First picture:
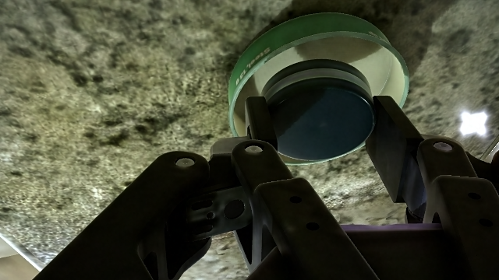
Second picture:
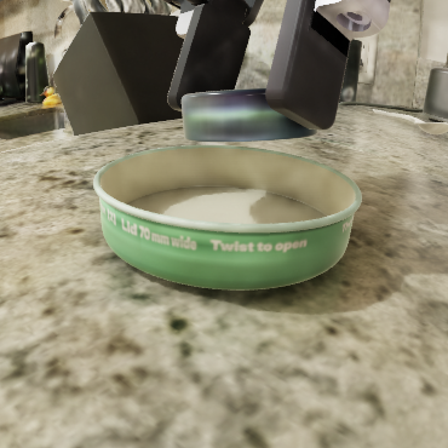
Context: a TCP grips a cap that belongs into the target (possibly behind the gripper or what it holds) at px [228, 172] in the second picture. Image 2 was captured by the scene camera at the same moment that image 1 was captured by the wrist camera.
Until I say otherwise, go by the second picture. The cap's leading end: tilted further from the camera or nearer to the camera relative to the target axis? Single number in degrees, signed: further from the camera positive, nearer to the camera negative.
-5
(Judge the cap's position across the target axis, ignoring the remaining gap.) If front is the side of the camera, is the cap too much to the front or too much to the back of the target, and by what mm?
Too much to the back, 14.1 mm.
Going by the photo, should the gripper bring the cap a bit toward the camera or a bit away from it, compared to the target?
A bit toward the camera, 14.1 mm.
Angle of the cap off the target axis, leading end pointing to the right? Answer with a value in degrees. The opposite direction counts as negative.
7
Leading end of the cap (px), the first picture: (314, 100)
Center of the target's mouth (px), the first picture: (319, 108)
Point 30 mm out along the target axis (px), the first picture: (340, 167)
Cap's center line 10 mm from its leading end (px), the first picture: (317, 120)
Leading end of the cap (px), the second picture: (251, 134)
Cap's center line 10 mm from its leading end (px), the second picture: (249, 101)
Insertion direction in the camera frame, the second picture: [-0.02, 0.87, 0.49]
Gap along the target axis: 8.6 mm
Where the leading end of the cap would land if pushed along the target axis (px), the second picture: (249, 161)
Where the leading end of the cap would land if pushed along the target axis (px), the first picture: (308, 84)
